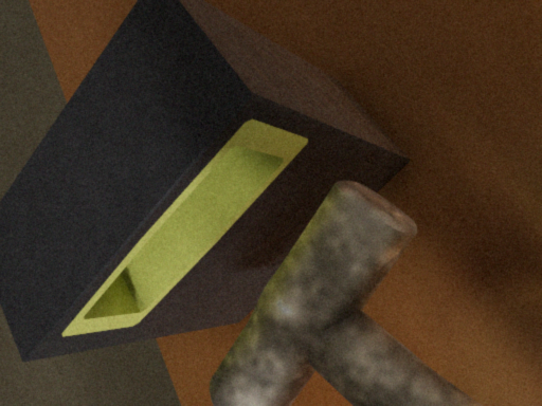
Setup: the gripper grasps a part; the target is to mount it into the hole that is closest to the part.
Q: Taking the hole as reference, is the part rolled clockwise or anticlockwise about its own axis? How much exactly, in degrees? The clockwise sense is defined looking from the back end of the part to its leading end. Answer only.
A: Anticlockwise, 0.3°
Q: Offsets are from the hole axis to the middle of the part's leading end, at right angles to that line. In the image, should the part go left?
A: Yes
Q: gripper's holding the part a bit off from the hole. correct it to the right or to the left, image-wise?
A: to the left
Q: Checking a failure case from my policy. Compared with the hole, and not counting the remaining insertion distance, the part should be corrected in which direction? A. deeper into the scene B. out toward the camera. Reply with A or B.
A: B
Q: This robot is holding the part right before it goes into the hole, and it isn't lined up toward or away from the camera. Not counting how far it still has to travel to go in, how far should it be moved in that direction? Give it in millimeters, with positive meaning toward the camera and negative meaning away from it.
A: +3 mm
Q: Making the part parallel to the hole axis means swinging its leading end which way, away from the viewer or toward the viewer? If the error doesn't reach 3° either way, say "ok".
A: ok
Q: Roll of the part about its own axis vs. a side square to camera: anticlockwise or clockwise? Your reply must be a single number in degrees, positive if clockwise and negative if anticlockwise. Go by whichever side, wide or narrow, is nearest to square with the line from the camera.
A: -24.5
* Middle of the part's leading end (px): (273, 282)
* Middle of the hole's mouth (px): (181, 241)
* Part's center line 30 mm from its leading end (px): (370, 368)
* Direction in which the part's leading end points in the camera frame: [-0.71, -0.58, 0.40]
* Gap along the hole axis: 21 mm
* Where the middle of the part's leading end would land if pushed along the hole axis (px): (229, 216)
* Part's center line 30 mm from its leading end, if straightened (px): (346, 391)
